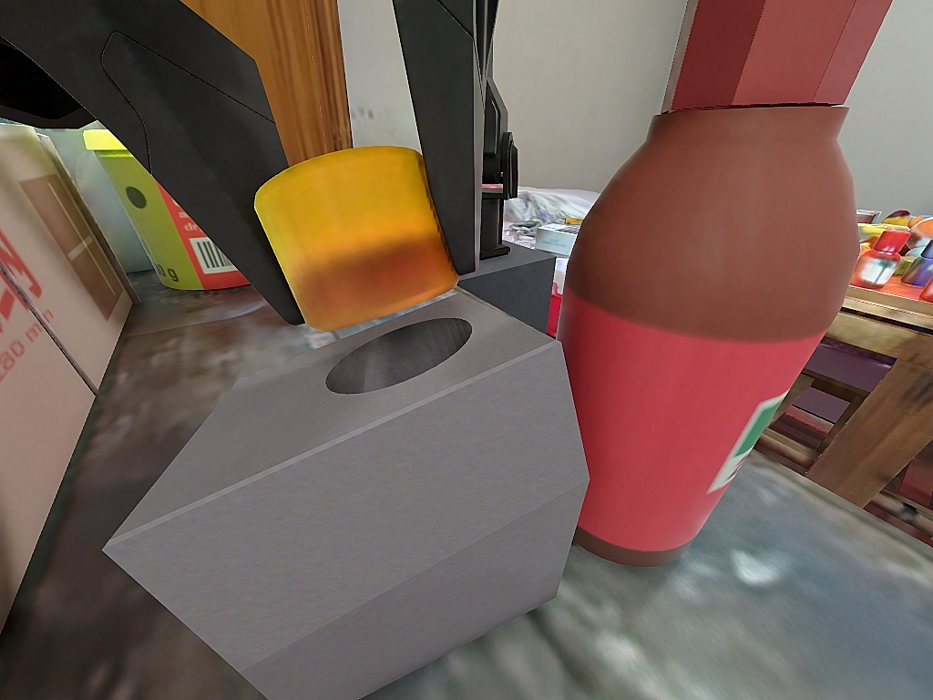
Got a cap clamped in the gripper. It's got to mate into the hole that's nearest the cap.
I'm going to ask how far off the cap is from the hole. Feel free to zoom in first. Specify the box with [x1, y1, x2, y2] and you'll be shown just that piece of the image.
[230, 130, 590, 490]
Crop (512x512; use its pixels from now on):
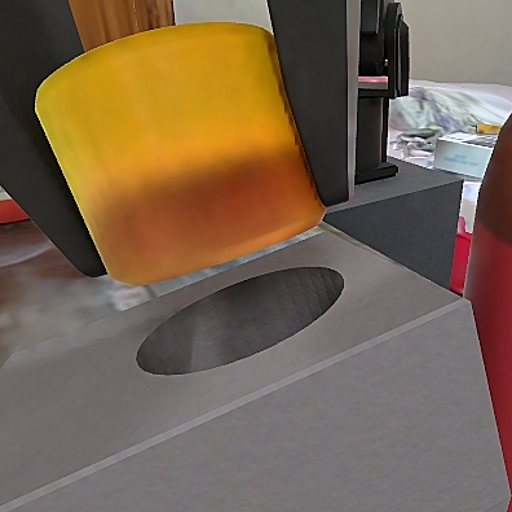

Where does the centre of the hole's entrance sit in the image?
(241, 312)

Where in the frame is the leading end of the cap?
(228, 251)

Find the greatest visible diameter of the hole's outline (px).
223

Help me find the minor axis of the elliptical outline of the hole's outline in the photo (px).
73

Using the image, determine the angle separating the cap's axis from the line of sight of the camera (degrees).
86

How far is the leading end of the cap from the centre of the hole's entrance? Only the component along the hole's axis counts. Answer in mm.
10.2 mm

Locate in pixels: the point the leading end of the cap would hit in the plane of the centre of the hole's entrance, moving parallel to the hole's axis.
(252, 309)

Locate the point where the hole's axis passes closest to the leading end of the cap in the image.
(217, 254)

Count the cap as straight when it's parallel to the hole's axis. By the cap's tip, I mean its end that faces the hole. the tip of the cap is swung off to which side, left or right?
left

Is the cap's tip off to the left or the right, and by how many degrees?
The left, 2°

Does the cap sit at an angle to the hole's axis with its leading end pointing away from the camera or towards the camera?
towards

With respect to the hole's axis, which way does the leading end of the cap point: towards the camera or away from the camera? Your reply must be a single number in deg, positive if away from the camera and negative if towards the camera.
-7
